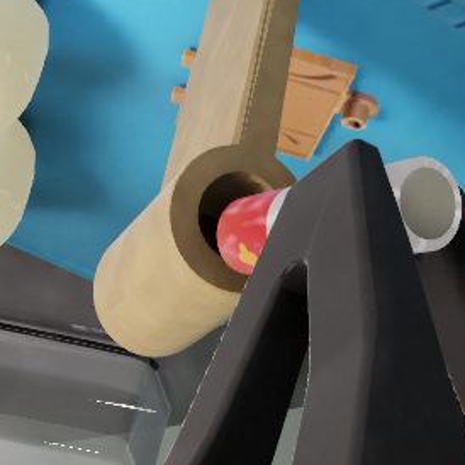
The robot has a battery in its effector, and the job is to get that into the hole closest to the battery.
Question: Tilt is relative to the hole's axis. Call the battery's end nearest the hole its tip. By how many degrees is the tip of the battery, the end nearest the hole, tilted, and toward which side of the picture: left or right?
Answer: 9° to the left
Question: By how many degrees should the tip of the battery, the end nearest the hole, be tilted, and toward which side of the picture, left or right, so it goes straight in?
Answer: 9° to the right
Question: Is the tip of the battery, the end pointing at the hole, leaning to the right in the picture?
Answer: No
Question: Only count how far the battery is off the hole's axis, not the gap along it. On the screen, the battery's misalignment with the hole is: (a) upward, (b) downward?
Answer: (b) downward
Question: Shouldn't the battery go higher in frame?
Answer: Yes
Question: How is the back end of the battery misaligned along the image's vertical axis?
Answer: Tilted down
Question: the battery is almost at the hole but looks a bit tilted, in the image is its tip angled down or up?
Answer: its tip is angled up.
